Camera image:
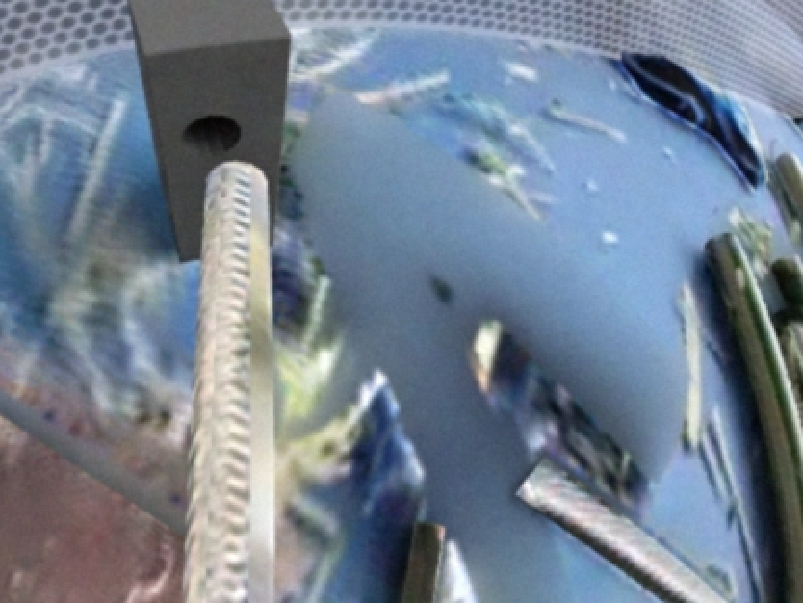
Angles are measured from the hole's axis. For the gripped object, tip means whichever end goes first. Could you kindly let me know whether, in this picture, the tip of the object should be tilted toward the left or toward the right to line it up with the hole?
The tip should be tilted toward the left.
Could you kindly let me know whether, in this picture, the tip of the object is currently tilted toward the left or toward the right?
The tip is tilted toward the right.
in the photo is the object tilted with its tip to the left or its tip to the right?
right
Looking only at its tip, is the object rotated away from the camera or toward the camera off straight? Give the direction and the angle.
Away from the camera, 13°
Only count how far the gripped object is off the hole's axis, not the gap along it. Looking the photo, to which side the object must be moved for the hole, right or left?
Left
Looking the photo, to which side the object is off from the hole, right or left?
Right
